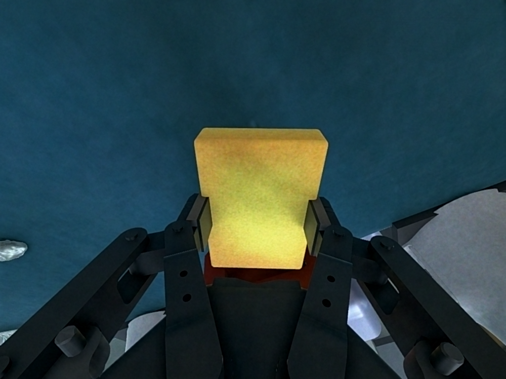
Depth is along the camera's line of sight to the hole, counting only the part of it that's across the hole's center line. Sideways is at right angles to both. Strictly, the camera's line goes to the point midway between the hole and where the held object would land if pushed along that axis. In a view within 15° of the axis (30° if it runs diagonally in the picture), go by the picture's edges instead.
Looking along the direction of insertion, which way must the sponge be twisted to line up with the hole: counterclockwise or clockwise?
counterclockwise
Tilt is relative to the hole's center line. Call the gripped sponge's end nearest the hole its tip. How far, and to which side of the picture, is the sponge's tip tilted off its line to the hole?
19° to the left
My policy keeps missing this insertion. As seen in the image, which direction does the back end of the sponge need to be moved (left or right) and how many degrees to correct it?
Left, 19 degrees
